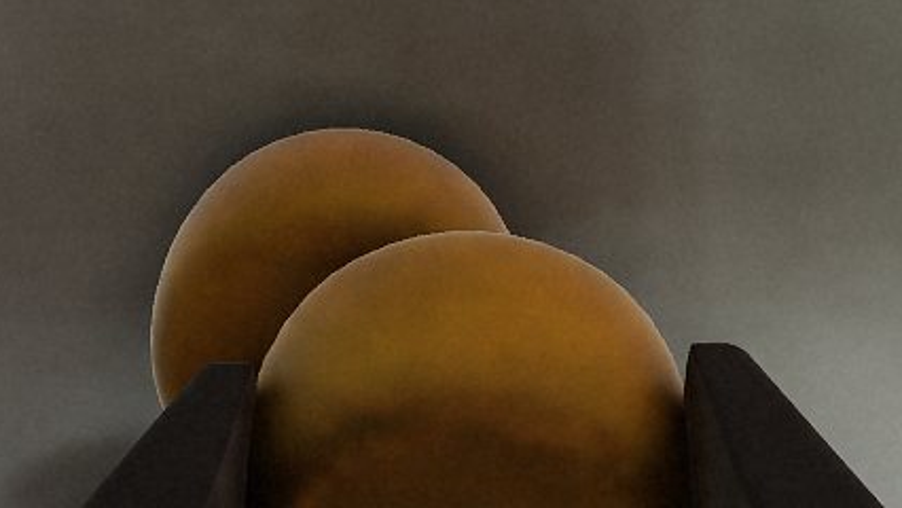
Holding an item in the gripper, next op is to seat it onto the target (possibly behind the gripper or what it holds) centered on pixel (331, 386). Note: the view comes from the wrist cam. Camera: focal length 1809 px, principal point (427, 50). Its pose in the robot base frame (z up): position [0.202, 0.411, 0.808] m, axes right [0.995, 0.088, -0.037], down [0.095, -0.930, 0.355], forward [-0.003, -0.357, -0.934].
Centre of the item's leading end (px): (469, 377)
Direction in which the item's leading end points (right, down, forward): [0.02, -0.48, 0.88]
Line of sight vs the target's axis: 32 degrees
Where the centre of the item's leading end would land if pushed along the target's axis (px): (470, 323)
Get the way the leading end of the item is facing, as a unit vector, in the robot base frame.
[-0.03, 0.14, -0.99]
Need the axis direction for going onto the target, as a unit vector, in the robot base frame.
[0.00, 0.00, -1.00]
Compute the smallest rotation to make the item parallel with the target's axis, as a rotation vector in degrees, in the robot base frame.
[-8, -2, 0]
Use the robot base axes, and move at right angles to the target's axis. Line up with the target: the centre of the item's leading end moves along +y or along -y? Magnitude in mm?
-y, 6.3 mm
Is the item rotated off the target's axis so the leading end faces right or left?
Left
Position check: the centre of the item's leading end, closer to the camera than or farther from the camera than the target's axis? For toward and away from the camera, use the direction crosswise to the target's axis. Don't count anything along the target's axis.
Closer
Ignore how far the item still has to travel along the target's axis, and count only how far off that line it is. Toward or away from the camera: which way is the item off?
Toward the camera
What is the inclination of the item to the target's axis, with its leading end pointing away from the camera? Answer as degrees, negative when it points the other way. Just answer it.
-8
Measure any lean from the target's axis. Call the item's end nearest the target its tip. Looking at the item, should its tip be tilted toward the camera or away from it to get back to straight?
away
